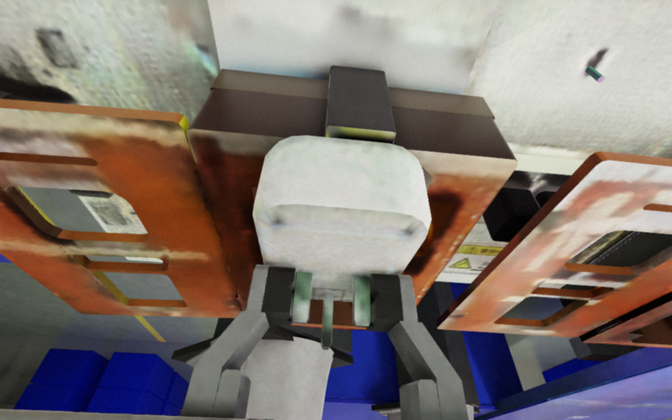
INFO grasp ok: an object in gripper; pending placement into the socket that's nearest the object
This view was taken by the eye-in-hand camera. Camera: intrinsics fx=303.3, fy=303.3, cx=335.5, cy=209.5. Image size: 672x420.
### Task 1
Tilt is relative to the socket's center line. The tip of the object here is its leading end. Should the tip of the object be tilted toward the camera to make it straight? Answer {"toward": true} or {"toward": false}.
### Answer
{"toward": false}
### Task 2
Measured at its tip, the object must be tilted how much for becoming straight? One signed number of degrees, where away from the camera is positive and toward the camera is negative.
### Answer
+6.2°
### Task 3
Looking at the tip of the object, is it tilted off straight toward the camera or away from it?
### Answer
Toward
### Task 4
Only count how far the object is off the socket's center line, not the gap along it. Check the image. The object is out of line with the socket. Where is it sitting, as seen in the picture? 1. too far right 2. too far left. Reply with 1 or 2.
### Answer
2
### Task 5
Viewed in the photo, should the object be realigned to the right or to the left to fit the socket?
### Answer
Right
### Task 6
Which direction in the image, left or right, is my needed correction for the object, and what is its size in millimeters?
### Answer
Right, 5.8 mm
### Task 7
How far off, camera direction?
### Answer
23.8 mm too close to the camera.
